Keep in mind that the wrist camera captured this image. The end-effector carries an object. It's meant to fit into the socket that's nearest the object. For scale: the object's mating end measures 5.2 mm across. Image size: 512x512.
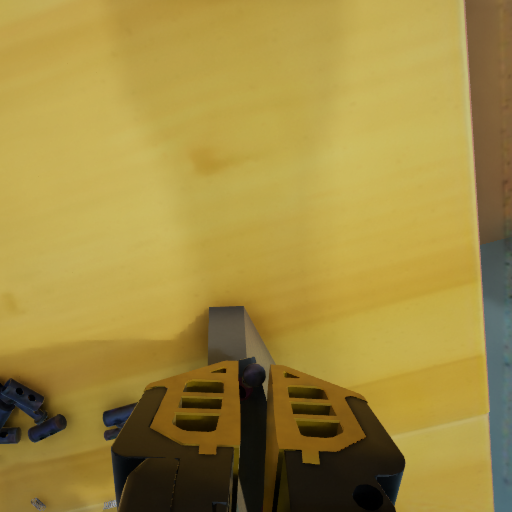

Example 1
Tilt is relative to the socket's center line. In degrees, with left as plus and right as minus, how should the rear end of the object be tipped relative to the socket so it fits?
-3°
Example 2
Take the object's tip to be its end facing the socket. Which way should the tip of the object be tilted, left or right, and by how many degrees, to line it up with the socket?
Left, 3 degrees
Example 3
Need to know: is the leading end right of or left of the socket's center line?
Right
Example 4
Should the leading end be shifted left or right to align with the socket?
Left
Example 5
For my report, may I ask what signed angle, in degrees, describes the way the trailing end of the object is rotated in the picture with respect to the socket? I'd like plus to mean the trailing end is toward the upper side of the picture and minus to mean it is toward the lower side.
-5°
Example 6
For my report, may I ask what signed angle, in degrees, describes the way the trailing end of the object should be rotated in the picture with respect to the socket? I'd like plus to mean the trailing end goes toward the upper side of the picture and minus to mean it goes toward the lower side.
+5°
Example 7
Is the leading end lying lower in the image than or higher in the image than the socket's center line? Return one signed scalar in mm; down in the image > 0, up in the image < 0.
-2.7
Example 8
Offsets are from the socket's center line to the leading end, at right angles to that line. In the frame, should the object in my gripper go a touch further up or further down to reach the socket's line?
down
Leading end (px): [249, 380]
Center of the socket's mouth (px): [241, 388]
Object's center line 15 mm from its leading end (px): [253, 375]
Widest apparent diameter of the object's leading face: 16 px
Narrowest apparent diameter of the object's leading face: 15 px
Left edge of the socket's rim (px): [232, 388]
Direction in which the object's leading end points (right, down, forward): [-0.11, 0.32, 0.94]
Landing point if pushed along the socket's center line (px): [248, 381]
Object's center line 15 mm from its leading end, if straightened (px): [256, 371]
